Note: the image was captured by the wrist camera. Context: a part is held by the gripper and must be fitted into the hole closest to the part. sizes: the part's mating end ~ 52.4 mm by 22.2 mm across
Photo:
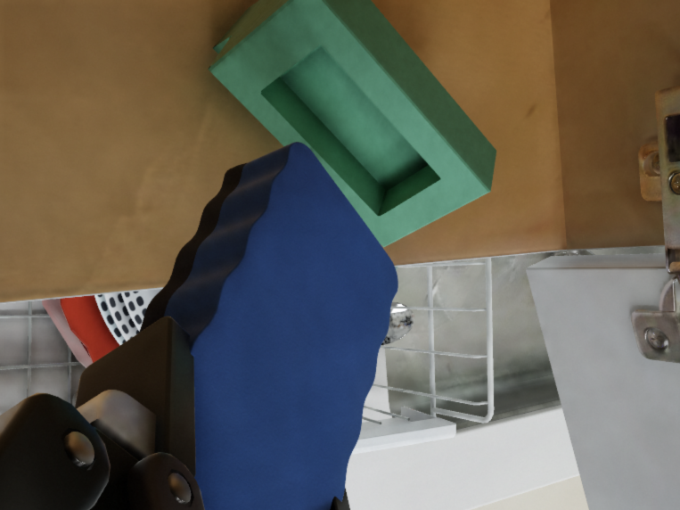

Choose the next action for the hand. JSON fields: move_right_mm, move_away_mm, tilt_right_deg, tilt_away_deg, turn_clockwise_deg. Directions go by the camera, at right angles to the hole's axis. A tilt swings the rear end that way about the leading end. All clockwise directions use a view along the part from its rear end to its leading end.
{"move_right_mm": -0.3, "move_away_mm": 3.9, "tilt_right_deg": 1, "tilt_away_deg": -1, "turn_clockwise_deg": -10}
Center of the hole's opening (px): (352, 137)
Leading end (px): (321, 218)
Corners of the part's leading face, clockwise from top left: (238, 166), (305, 138), (398, 268), (334, 286)
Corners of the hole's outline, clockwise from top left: (258, 92), (320, 44), (443, 180), (378, 216)
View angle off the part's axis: 44°
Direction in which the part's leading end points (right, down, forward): [0.24, -0.67, 0.70]
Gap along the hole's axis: 44.7 mm
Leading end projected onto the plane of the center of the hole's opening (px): (356, 128)
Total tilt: 1°
